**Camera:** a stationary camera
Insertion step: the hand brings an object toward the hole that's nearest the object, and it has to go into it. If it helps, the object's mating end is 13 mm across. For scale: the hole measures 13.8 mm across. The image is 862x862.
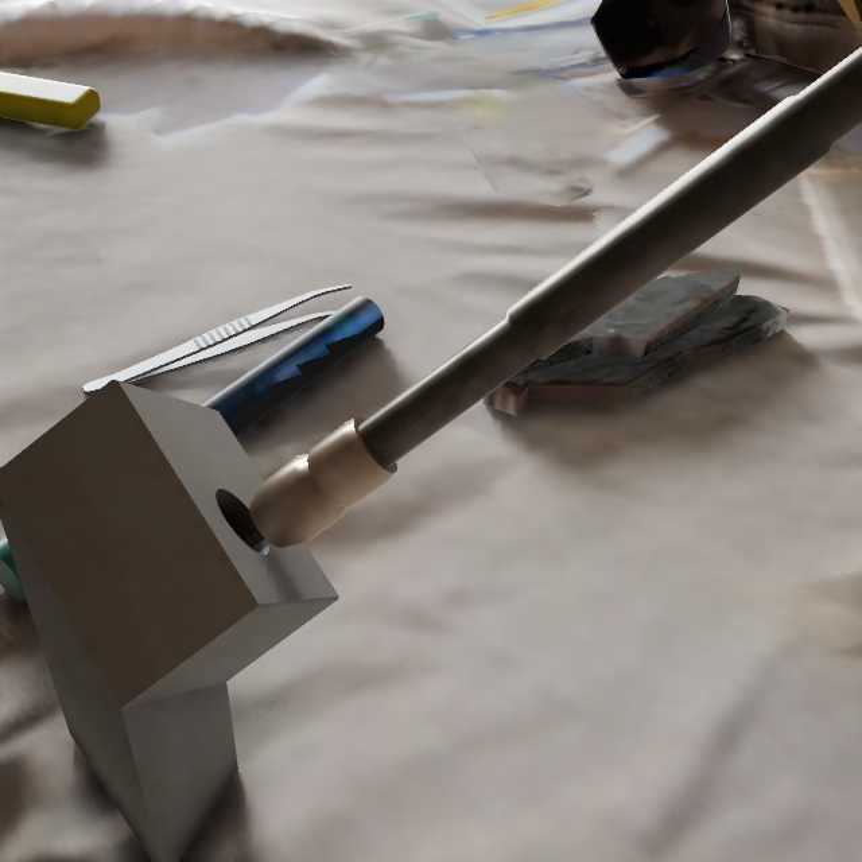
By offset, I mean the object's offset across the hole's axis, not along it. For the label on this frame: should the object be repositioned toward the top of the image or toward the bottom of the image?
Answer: Top

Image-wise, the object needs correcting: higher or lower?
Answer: Higher

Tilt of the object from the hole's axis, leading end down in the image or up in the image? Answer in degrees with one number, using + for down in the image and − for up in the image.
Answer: 0

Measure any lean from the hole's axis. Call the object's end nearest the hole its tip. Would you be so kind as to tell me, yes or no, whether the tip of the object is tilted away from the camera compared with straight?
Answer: Yes

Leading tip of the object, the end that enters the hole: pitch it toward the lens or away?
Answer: Toward the lens

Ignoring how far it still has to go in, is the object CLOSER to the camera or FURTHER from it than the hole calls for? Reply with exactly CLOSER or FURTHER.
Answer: FURTHER

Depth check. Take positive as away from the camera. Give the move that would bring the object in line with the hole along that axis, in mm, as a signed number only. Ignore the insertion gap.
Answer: -4.5
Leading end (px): [264, 527]
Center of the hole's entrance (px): [242, 521]
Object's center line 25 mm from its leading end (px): [372, 447]
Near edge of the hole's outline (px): [232, 529]
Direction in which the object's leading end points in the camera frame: [-0.78, 0.57, 0.27]
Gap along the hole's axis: 1.0 mm
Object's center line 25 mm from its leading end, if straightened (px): [376, 442]
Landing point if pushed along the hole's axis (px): [260, 530]
